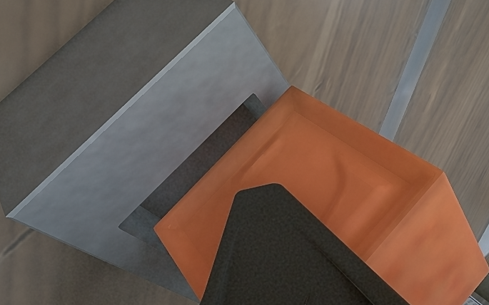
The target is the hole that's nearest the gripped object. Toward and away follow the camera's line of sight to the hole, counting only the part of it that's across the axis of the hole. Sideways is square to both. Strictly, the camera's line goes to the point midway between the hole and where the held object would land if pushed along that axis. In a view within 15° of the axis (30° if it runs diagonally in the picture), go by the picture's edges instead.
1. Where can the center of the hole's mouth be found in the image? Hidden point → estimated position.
[234, 197]
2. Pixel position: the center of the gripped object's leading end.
[273, 200]
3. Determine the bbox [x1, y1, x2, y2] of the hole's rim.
[116, 92, 319, 282]
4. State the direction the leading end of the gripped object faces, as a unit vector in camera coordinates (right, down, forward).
[-0.58, -0.40, 0.71]
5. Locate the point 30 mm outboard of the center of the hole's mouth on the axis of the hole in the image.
[286, 253]
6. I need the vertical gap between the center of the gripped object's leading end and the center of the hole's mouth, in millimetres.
16
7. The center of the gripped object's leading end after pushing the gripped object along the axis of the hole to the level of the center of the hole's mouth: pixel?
[245, 173]
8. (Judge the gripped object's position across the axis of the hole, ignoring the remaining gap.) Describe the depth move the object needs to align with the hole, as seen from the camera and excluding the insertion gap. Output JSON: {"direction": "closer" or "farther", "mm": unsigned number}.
{"direction": "farther", "mm": 5}
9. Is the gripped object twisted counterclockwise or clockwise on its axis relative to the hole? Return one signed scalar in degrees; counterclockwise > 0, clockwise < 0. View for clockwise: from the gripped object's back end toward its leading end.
0
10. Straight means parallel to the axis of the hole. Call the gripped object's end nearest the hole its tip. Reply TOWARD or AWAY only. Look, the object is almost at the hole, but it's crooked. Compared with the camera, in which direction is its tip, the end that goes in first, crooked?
AWAY
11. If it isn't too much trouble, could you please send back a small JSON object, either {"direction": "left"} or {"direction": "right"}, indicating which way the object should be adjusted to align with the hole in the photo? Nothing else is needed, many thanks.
{"direction": "left"}
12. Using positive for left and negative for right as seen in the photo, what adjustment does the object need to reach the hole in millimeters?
+8 mm
